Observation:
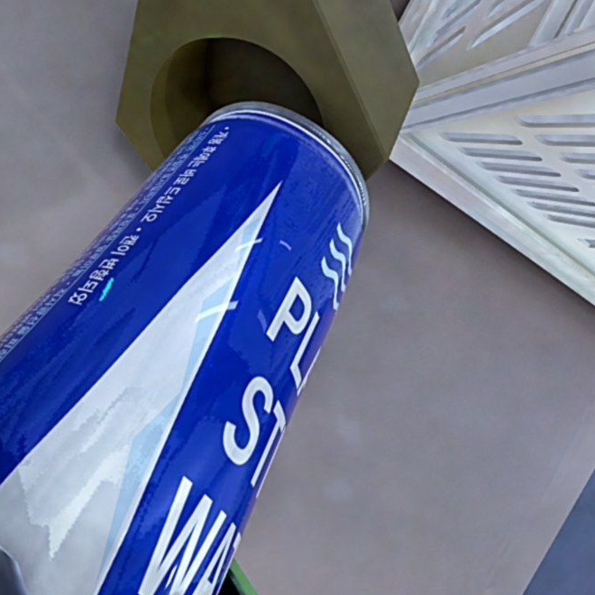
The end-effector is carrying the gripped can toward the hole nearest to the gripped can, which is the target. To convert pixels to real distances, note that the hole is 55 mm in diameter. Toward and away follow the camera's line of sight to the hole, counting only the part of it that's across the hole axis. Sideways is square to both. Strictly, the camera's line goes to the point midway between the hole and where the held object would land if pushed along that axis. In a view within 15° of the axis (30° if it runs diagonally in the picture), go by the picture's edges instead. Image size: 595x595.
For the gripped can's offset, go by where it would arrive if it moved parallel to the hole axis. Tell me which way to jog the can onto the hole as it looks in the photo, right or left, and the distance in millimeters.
Left, 17.9 millimeters

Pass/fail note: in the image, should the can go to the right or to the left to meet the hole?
To the left

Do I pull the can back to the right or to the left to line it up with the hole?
left
